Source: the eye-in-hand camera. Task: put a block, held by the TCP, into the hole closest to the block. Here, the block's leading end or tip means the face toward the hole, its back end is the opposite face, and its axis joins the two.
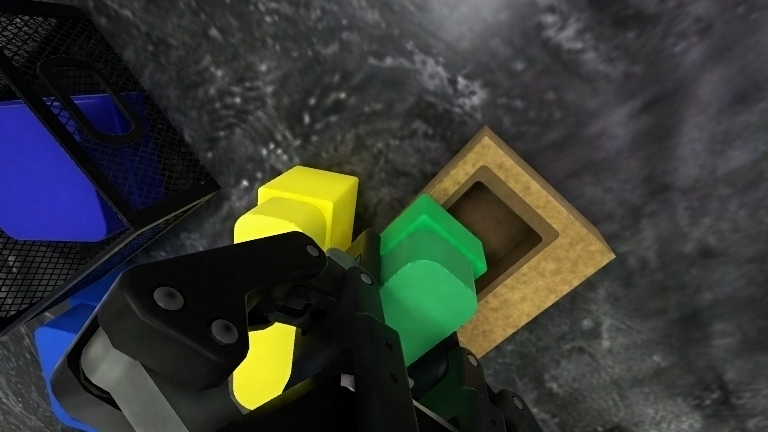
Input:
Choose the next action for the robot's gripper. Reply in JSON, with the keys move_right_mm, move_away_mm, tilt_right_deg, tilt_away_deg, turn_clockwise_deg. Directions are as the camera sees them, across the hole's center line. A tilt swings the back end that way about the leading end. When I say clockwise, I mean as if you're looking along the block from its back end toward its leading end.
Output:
{"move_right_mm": 19.9, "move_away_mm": -6.2, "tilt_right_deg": -7, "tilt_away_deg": -4, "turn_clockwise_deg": -2}
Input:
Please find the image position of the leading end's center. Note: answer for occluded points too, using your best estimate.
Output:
(398,268)
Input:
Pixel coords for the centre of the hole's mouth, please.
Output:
(450,264)
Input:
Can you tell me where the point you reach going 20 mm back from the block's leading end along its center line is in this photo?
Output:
(394,298)
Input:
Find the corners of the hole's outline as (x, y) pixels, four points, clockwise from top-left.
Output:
(368,285), (478,178), (544,239), (426,336)
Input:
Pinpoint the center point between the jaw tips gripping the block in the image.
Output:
(391,277)
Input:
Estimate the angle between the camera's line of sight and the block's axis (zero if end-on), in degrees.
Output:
33
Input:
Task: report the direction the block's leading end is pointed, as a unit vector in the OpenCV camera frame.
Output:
[0.10, -0.44, 0.89]
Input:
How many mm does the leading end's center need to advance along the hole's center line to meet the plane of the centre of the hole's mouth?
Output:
3.9 mm
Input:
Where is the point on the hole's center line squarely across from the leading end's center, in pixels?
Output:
(449,268)
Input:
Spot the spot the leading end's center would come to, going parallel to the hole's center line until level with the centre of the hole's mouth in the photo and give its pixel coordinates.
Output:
(400,264)
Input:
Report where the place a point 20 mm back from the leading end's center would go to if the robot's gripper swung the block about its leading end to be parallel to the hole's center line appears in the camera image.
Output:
(388,293)
